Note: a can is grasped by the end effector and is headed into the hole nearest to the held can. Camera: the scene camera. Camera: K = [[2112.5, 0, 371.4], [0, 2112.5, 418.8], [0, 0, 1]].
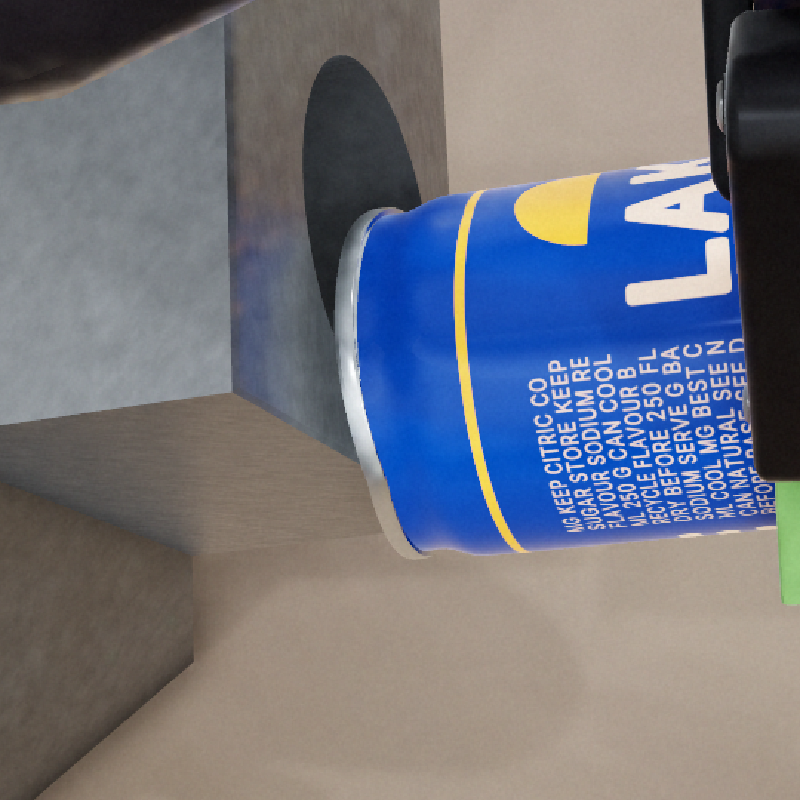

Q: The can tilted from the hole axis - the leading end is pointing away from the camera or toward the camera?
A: Toward
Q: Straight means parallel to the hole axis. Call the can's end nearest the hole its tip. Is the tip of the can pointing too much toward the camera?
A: Yes
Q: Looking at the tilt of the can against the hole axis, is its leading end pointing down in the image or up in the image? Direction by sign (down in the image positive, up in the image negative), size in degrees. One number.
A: -1
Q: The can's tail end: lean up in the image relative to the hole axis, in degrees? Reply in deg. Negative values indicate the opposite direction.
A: -1
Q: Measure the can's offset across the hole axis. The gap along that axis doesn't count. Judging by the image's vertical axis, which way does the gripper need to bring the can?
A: Up
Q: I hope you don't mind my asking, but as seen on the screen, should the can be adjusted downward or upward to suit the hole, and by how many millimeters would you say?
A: Upward, 23 mm
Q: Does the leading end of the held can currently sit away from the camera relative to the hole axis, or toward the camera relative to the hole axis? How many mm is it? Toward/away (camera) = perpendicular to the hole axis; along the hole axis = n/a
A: 11 mm toward
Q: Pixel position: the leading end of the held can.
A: (386, 385)
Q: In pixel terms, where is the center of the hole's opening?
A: (372, 233)
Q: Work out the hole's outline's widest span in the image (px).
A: 360
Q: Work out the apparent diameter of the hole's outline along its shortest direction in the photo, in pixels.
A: 117
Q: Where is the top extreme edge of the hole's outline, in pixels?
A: (344, 54)
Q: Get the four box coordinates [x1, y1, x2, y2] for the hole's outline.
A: [303, 55, 432, 411]
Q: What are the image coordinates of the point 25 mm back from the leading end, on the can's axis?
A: (550, 365)
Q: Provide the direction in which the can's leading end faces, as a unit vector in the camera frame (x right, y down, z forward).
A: [-0.95, 0.11, 0.29]
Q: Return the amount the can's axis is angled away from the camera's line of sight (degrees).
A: 73
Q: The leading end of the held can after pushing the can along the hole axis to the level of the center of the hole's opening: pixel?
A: (371, 387)
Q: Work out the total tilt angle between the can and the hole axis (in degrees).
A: 3
